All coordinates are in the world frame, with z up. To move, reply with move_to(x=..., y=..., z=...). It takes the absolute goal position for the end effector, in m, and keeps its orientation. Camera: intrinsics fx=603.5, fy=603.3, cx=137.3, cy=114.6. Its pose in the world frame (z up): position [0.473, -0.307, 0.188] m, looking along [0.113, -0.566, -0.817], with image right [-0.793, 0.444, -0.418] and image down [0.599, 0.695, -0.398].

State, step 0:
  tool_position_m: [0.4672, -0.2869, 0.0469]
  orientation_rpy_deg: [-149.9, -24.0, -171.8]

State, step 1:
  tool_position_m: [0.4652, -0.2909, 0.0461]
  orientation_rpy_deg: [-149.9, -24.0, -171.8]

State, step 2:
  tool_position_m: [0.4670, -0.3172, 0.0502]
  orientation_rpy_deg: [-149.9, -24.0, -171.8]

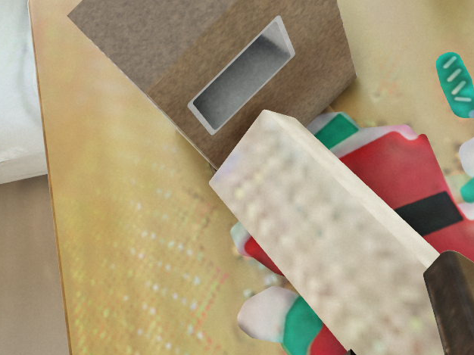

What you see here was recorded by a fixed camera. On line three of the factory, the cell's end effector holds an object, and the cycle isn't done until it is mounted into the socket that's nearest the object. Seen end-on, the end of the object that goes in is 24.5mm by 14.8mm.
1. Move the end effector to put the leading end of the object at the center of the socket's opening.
move_to(x=0.4581, y=-0.3258, z=0.0662)
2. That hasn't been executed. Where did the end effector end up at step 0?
[0.4672, -0.2869, 0.0469]
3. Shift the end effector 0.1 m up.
move_to(x=0.4670, y=-0.3172, z=0.1502)
